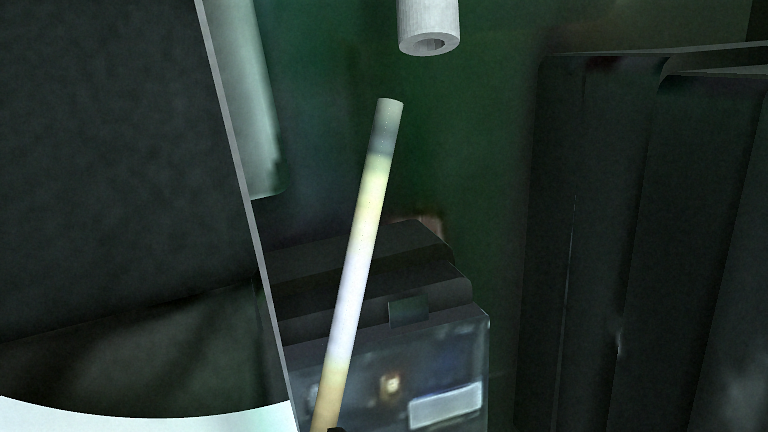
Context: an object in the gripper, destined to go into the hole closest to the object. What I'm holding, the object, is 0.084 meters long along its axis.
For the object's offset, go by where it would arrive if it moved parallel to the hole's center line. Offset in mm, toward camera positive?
-2.9 mm
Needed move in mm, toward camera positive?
2.9 mm
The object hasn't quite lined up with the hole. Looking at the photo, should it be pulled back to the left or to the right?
It should be pulled back to the right.
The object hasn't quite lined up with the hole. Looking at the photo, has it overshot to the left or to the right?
It has overshot to the left.
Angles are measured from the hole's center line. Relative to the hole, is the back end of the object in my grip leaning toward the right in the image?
No
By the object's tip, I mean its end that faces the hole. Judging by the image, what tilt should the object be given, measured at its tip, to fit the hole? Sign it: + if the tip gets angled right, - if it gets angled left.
-14.7°
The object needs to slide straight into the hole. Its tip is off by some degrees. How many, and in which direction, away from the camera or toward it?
2.3 degrees, toward the camera.
